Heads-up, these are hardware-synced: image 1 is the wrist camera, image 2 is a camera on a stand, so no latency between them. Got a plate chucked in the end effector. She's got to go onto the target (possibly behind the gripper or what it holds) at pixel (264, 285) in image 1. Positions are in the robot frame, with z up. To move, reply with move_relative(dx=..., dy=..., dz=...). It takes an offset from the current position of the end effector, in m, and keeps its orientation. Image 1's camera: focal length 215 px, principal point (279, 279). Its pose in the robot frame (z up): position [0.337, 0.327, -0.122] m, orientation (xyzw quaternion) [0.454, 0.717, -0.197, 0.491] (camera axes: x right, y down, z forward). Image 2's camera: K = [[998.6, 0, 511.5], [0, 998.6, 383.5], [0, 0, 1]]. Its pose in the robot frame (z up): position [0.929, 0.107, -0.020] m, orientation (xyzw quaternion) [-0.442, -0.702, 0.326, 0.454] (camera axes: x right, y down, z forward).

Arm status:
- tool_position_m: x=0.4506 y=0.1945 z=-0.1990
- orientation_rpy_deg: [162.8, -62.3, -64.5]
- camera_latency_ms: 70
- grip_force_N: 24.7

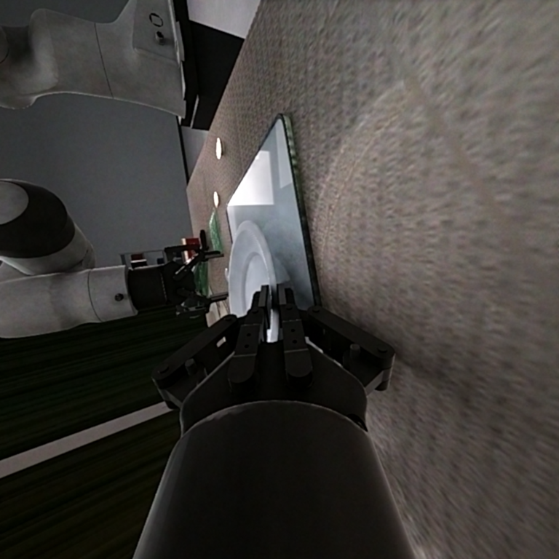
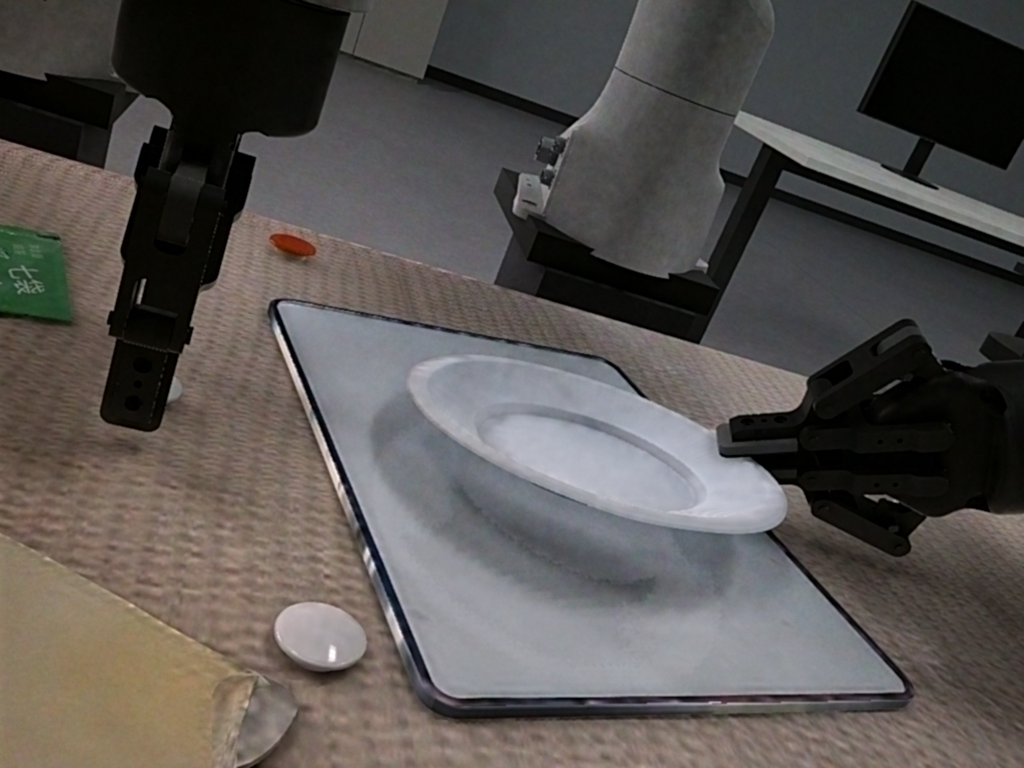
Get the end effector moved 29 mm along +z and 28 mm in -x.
move_relative(dx=-0.0280, dy=0.0000, dz=0.0290)
